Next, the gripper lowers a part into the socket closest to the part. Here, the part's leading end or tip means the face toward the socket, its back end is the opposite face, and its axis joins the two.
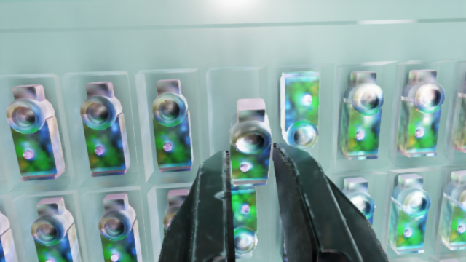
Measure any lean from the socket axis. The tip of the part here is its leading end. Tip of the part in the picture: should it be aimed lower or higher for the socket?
lower
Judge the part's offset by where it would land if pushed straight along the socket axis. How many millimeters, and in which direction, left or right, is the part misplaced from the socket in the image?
2 mm, right
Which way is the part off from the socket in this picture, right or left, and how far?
Right, 2 mm
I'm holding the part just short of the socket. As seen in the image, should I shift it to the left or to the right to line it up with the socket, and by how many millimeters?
To the left, 2 mm
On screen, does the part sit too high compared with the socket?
No
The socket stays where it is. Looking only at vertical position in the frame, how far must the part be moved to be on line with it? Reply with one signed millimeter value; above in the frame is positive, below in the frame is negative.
+2 mm
